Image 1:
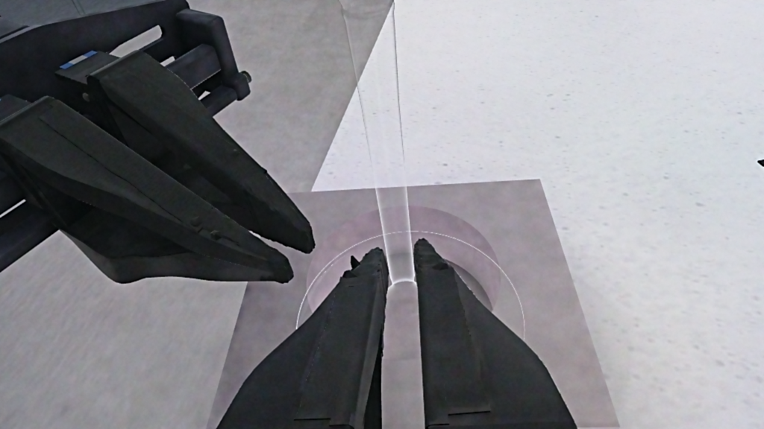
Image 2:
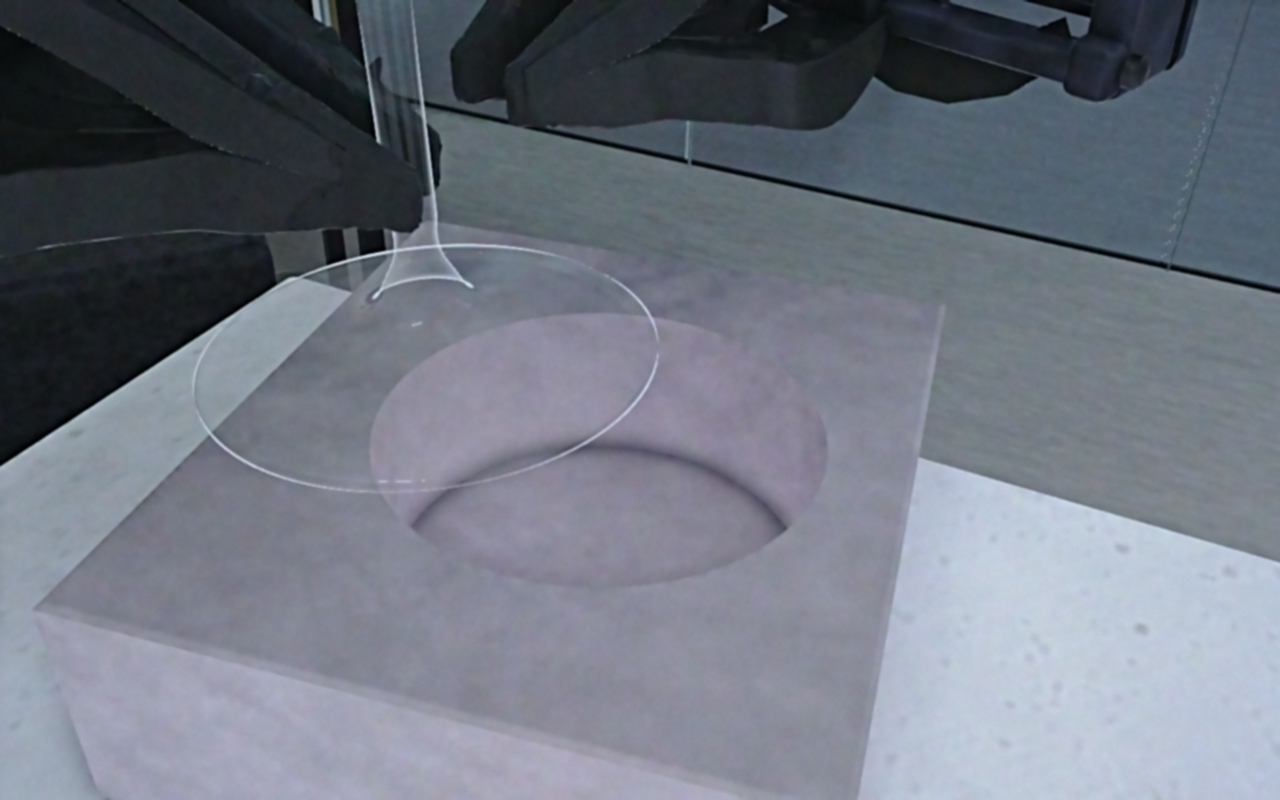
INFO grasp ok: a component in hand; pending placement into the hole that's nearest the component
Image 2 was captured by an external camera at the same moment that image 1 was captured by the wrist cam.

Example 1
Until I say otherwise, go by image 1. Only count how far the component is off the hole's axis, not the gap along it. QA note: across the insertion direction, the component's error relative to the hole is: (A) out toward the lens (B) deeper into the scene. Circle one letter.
A
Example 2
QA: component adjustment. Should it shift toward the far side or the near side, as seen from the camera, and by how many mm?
Far side, 29.8 mm
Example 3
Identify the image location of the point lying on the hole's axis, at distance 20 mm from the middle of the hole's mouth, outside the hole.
[398, 238]
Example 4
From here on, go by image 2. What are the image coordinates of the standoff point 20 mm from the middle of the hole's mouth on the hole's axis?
[601, 330]
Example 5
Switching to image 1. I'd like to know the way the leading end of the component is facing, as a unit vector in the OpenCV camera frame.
[0.09, 0.68, 0.73]
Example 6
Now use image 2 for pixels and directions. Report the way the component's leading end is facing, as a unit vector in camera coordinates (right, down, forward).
[0.02, 0.83, 0.56]
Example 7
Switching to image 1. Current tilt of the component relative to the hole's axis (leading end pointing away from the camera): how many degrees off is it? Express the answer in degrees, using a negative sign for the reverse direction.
+3
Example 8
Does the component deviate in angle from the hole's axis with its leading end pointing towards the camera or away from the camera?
Away
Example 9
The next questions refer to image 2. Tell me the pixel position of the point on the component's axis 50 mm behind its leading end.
[391, 73]
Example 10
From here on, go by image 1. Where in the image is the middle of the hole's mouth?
[401, 271]
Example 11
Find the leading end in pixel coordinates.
[407, 319]
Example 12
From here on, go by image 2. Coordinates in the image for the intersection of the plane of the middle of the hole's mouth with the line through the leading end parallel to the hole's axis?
[436, 406]
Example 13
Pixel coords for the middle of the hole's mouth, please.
[600, 429]
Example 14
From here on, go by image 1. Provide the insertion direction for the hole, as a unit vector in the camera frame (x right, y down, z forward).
[0.10, 0.71, 0.69]
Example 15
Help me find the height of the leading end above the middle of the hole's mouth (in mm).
10.2 mm
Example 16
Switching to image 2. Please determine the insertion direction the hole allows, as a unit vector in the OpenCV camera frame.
[-0.03, 0.82, 0.57]
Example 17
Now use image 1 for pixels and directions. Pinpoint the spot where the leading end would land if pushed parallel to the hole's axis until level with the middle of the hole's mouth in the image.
[409, 335]
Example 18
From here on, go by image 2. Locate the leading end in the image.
[431, 357]
